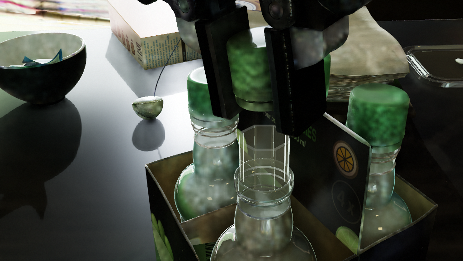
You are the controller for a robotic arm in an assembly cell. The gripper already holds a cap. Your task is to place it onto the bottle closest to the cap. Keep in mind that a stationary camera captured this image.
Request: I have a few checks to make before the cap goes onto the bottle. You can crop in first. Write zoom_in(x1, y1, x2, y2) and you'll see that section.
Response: zoom_in(210, 20, 400, 210)
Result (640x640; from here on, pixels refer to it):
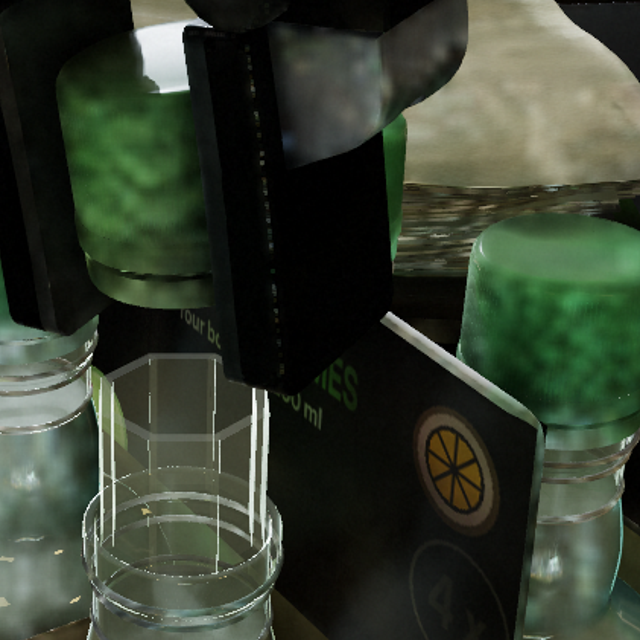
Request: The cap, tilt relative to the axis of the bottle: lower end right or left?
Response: right
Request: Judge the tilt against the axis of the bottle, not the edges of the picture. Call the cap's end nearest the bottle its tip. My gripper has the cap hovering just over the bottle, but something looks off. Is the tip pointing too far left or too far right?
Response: Too far right.
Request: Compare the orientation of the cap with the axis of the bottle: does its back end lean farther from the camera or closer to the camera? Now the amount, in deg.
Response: farther, 1°
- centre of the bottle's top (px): (183, 395)
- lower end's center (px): (201, 255)
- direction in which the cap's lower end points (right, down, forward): [0.16, 0.86, 0.48]
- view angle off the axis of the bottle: 59°
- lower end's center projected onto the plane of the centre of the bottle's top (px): (199, 397)
